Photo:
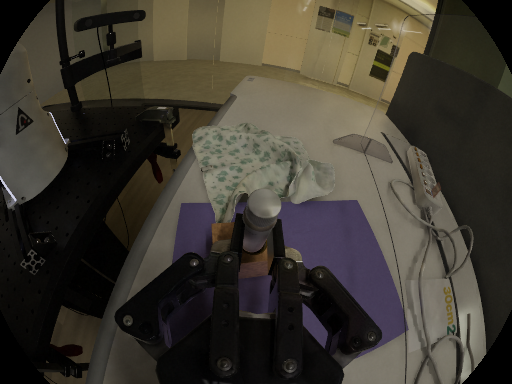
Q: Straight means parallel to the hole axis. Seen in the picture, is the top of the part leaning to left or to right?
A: right

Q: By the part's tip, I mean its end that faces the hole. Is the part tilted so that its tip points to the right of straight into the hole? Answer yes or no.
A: no

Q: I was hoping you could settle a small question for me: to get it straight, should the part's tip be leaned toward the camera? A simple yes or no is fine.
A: Yes

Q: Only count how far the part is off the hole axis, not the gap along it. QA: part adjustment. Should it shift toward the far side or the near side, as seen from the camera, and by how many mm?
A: Far side, 8.8 mm

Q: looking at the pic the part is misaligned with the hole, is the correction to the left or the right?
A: to the right

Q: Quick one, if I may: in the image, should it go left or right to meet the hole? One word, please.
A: right

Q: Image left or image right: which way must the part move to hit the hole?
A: Image right
